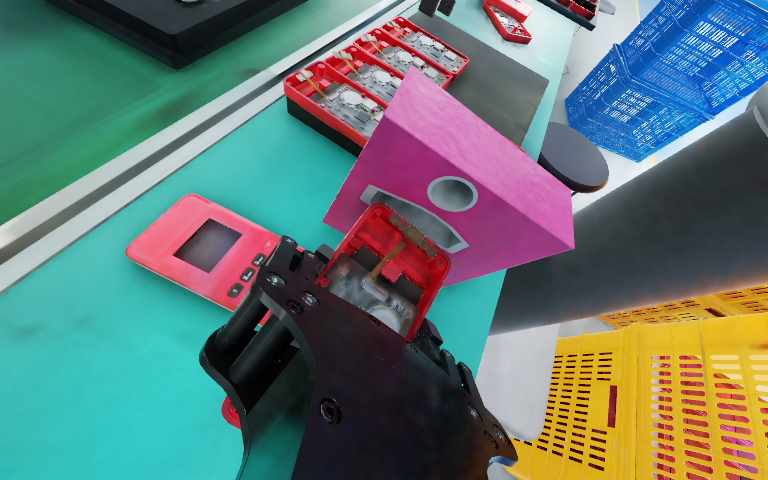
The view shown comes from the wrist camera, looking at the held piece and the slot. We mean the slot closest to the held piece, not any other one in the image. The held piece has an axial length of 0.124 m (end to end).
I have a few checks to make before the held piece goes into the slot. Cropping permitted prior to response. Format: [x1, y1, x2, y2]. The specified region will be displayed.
[280, 190, 480, 390]
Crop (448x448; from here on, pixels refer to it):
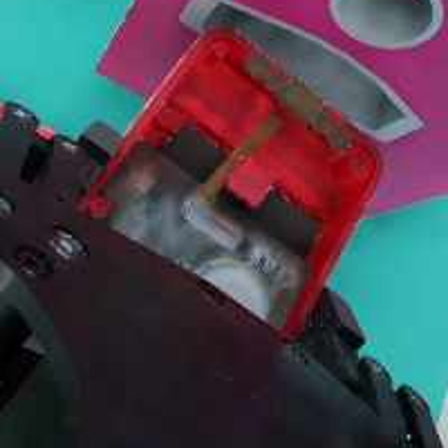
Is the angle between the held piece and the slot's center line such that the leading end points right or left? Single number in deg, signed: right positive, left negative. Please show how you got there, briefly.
Leading end at (300, 92)
50 mm back along its center line: (201, 249)
If it were straight, that would be at (244, 265)
The difference has a component of 47.0 px left
At about 4.25 px/mm, that's 47.0 / 4.25 = 11.1 mm
Its tail end leans asin(11.1 / 50) = 13° that way, so its leading end points right
=> +13
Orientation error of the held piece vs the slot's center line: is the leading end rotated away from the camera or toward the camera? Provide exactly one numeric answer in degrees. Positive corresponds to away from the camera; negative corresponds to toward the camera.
-6
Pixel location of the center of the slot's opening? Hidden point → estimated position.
(309, 67)
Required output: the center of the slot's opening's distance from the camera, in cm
16.4 cm
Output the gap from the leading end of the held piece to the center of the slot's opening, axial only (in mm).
8.8 mm
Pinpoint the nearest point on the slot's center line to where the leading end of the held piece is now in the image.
(301, 92)
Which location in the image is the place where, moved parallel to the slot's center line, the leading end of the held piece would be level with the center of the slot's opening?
(308, 67)
